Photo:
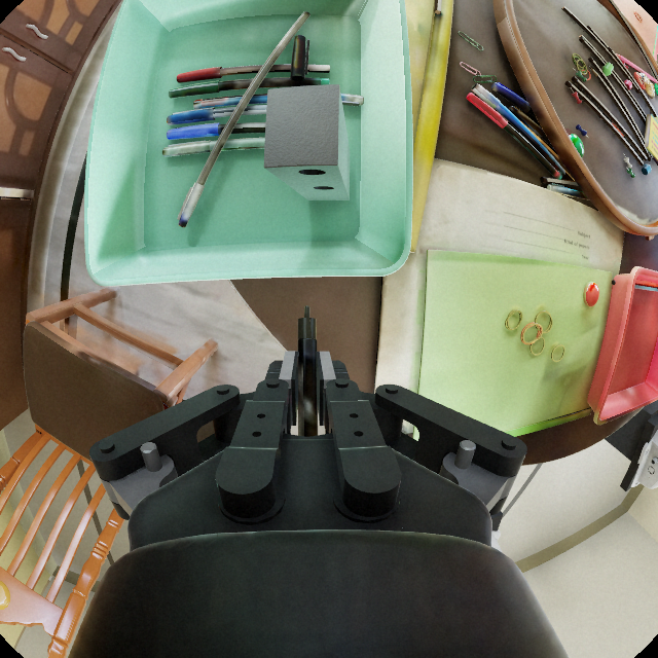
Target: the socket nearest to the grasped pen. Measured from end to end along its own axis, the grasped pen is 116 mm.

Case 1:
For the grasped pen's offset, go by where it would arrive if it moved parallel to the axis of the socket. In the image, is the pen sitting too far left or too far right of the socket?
Left

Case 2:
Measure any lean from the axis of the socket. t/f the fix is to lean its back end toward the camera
false
